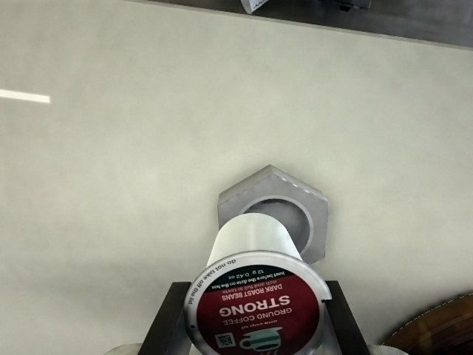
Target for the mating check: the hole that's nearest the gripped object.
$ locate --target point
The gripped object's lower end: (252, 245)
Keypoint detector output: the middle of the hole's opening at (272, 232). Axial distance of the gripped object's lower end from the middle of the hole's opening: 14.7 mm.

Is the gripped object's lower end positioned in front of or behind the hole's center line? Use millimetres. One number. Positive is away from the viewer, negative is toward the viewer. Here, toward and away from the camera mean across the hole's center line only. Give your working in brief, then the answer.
Leading end at (252, 245), hole at (272, 232)
Gap along the axis ≈ 14.7 mm
Pushed straight in, it lands at (251, 230)
Its miss has a component of 5.4 px toward the viewer
Scale that way ≈ 1.67 px/mm
Offset = 5.4 / 1.67 = 3.2 mm
Final answer: -3.2
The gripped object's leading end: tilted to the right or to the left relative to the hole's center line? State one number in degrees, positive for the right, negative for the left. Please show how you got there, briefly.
Leading end at (252, 245)
30 mm back along its center line: (256, 288)
If it were straight, that would be at (256, 289)
The difference has a component of 0.1 px to the left
At about 2.63 px/mm, that's 0.1 / 2.63 = 0.0 mm
Its rear end leans asin(0.0 / 30) = 0° that way
Final answer: 0
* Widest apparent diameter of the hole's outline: 74 px
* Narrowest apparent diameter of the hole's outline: 65 px
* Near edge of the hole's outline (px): (268, 198)
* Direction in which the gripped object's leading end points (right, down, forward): [0.01, -0.31, 0.95]
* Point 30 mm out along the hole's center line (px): (280, 268)
